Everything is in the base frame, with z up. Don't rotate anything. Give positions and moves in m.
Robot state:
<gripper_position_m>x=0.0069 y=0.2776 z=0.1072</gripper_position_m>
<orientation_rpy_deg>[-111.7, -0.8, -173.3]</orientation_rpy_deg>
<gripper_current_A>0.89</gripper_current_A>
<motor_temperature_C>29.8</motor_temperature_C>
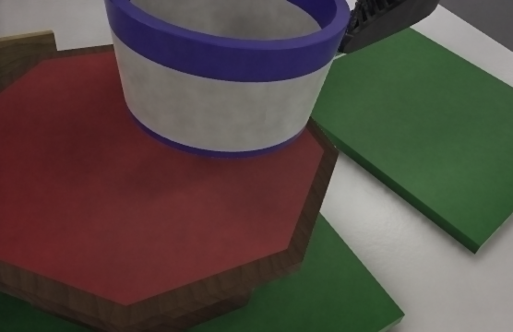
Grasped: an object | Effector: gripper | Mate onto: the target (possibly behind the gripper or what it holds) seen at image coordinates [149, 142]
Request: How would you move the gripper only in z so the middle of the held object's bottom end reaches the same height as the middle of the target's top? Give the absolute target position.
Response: x=0.0069 y=0.2776 z=0.0788
